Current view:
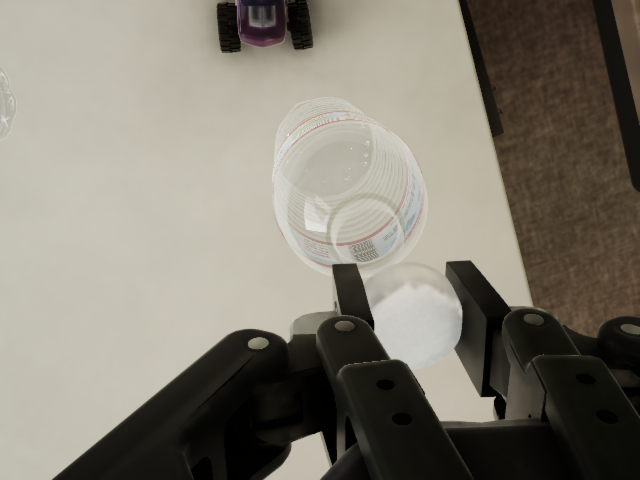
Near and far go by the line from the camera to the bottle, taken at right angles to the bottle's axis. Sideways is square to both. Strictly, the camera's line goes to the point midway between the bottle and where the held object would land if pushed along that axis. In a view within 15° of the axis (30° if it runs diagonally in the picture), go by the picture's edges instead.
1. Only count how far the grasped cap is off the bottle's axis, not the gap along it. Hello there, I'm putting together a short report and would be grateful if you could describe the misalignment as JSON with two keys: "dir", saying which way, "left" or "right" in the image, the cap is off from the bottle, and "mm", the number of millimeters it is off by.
{"dir": "right", "mm": 0.8}
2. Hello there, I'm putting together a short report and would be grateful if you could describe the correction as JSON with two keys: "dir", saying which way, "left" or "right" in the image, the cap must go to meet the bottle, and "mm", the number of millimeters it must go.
{"dir": "left", "mm": 0.8}
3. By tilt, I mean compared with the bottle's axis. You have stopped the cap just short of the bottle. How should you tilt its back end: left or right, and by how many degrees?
Right, 3°
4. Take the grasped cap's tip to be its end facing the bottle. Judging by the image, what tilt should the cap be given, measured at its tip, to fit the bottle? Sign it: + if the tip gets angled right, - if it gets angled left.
-3°
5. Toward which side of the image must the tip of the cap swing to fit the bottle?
Left
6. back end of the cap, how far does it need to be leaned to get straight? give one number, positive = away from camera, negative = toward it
-3°
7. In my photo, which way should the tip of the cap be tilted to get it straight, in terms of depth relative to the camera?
Away from the camera
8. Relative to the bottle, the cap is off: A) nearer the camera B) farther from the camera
B
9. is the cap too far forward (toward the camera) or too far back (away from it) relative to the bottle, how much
too far back, 9.7 mm
